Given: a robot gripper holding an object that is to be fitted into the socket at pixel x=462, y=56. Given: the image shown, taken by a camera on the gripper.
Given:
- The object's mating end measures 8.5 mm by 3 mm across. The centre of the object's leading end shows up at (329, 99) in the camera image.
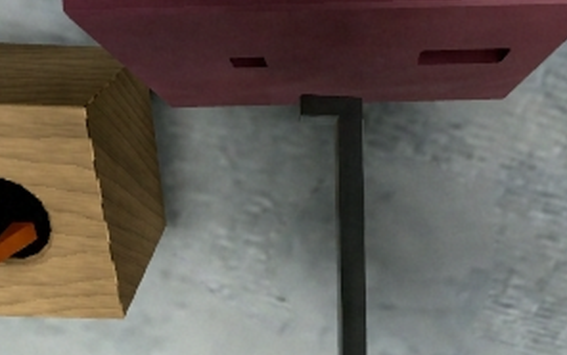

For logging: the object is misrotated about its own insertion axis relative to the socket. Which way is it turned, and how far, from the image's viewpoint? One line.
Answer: clockwise 11 degrees
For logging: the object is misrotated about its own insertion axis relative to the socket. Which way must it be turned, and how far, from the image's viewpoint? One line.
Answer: counterclockwise 11 degrees
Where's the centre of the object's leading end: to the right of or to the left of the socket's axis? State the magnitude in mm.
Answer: 18.2 mm left
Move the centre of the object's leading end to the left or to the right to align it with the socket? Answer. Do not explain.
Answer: Right
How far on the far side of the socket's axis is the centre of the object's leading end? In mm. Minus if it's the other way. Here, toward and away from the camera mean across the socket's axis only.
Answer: -6.4
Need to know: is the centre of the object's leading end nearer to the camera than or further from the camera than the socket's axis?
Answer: Nearer
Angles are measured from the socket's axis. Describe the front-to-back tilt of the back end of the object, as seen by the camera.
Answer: Leaning toward the camera
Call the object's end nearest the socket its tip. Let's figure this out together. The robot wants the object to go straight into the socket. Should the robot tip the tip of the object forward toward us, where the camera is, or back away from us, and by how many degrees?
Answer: Forward toward us, 7 degrees.
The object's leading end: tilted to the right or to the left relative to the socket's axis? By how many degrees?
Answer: 0°
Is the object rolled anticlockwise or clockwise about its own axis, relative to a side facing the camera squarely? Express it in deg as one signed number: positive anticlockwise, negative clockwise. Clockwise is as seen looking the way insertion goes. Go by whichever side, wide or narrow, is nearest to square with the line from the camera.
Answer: -11
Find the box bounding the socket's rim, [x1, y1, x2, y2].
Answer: [415, 48, 512, 65]
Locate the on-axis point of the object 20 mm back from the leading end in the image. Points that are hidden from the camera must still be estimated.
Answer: (332, 247)
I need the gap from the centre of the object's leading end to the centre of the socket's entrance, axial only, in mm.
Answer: 6.3
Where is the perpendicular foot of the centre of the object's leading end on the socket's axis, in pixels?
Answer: (462, 103)
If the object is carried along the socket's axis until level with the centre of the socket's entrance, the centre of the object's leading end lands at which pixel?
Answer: (328, 50)
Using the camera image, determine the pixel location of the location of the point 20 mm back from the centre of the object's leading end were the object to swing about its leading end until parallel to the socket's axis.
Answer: (333, 249)
